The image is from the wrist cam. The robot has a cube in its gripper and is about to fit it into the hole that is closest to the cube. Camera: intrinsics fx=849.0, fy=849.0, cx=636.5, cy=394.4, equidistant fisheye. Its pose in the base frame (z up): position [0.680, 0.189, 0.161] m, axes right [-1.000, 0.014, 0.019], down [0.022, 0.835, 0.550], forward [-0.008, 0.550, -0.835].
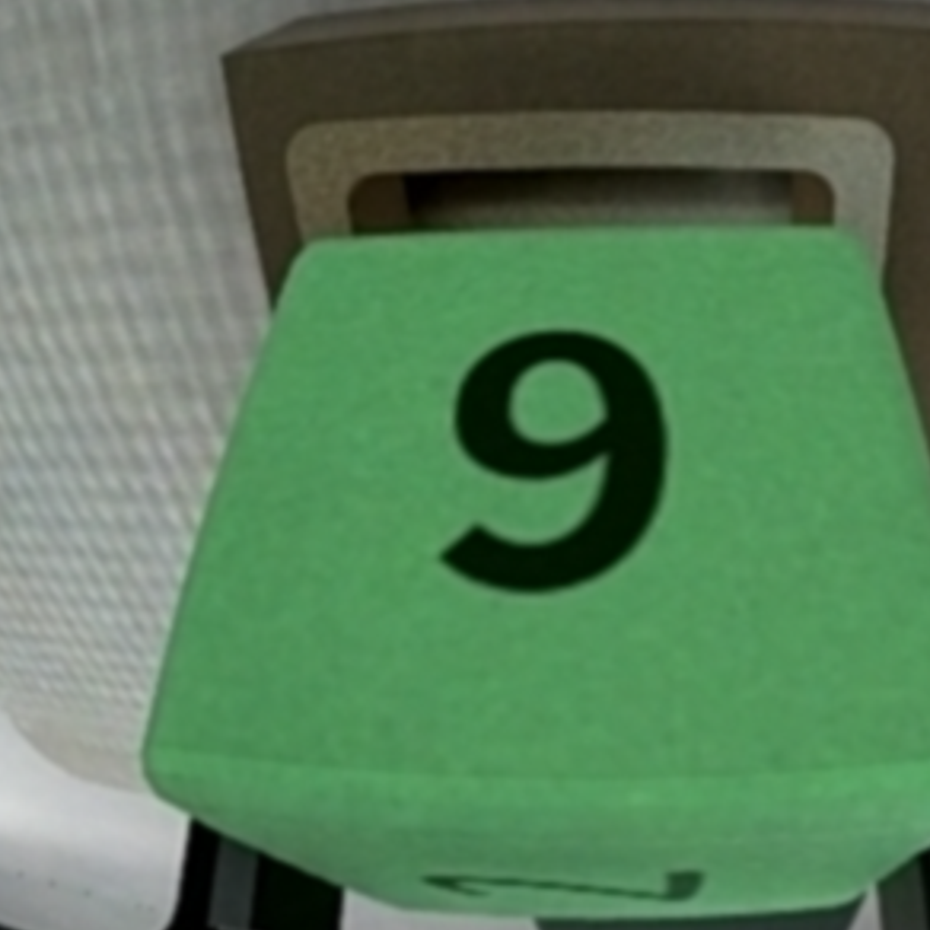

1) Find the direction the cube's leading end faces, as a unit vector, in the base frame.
[-0.01, -0.27, -0.96]
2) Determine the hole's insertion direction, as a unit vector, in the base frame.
[0.00, 0.00, -1.00]
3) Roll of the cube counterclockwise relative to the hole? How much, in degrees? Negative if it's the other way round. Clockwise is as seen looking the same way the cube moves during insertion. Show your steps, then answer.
Across its leading end, its midline runs from (368, 408) to (833, 393)
Matched to the hole, that would run from (366, 405) to (832, 397)
So it's rolled about 1° counterclockwise
=> +1
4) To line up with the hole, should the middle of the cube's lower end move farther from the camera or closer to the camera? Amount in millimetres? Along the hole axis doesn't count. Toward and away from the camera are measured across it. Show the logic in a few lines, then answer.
Leading end at (597, 401), hole at (600, 374)
Gap along the axis ≈ 16.5 mm
Pushed straight in, it lands at (599, 346)
Its miss has a component of 27.5 px closer to the camera
Scale that way ≈ 5.05 px/mm
Offset = 27.5 / 5.05 = 5.4 mm
=> 5.4 mm farther
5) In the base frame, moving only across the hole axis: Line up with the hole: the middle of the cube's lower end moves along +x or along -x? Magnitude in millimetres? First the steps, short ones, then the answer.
Move right ≈ 0.3 mm, along [-1.00, 0.07, 0.00]
Move farther from the camera ≈ 5.5 mm, along [0.07, 1.00, 0.00]
x: 0.3 × -1.0 + 5.5 × 0.07 = 0.1 mm
=> 0.1 mm +x
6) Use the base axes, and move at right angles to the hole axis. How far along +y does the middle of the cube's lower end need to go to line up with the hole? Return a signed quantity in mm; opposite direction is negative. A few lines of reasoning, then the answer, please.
Move right ≈ 0.3 mm, along [-1.00, 0.07, 0.00]
Move farther from the camera ≈ 5.5 mm, along [0.07, 1.00, 0.00]
y: 0.3 × 0.07 + 5.5 × 1.0 = 5.5 mm
=> +5.5
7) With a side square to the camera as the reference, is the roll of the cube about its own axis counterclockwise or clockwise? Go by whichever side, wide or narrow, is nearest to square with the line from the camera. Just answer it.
Counterclockwise
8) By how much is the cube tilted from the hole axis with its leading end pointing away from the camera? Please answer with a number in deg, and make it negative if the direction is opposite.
-16
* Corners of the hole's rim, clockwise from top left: (343, 176), (846, 162), (803, 530), (415, 538)
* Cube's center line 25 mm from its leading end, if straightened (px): (593, 510)
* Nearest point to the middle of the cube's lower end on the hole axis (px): (598, 430)
